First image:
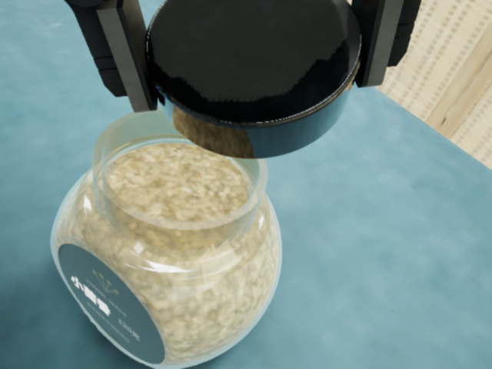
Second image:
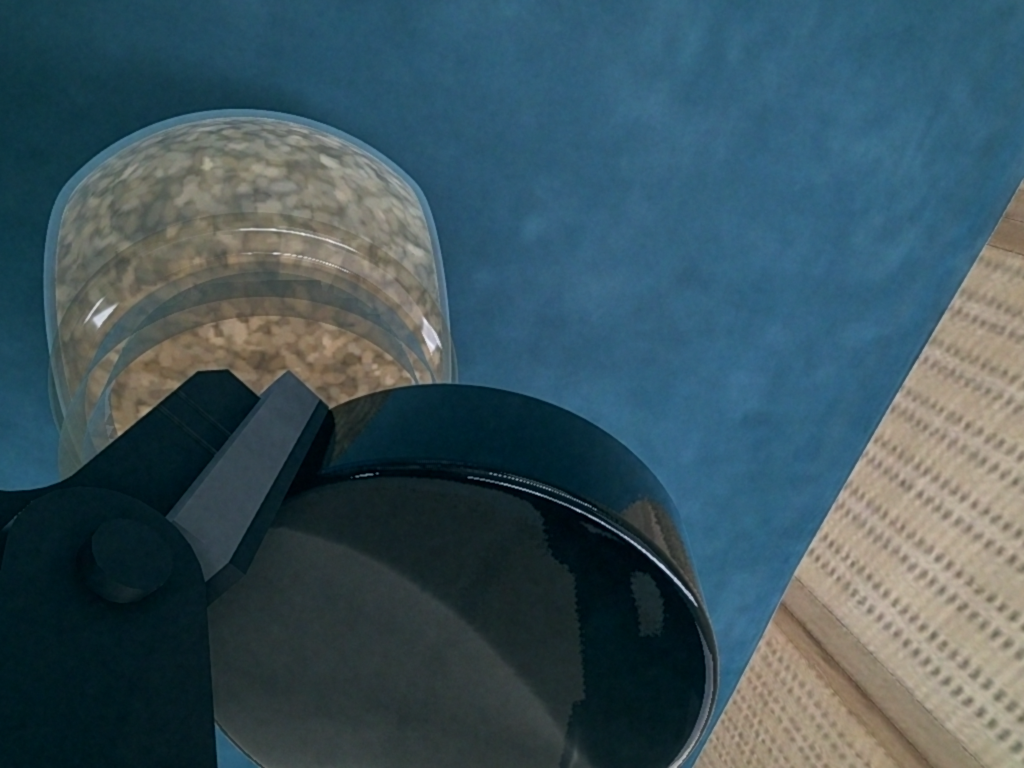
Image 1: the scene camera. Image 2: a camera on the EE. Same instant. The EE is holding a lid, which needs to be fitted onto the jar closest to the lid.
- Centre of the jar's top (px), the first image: x=183, y=159
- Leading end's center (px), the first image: x=253, y=75
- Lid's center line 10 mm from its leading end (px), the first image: x=252, y=54
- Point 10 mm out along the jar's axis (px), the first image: x=186, y=138
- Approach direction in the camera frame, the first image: [-0.21, 0.67, 0.71]
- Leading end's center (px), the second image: x=463, y=578
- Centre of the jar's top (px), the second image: x=275, y=468
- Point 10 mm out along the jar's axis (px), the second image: x=276, y=505
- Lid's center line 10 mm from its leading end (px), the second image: x=453, y=632
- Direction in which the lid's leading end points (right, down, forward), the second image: [0.07, -0.46, 0.89]
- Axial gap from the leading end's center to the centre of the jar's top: 27.4 mm
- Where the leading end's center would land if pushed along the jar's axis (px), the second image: x=426, y=470
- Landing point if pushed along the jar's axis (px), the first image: x=238, y=135
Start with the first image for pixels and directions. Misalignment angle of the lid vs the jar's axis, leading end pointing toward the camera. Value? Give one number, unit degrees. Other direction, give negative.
-19
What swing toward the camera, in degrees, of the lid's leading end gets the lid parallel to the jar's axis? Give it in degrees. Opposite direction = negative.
19
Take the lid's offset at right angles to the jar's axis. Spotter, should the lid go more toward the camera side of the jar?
Yes
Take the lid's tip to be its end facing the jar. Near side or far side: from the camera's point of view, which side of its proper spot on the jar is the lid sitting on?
Far side
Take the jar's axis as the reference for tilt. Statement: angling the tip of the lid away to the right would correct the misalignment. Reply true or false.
false
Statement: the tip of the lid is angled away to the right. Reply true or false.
true
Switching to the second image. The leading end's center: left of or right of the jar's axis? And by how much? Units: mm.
25.2 mm right
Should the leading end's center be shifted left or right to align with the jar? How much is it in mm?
25.2 mm left
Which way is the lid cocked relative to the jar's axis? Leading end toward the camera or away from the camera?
Away
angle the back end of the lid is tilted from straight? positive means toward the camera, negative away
+3°
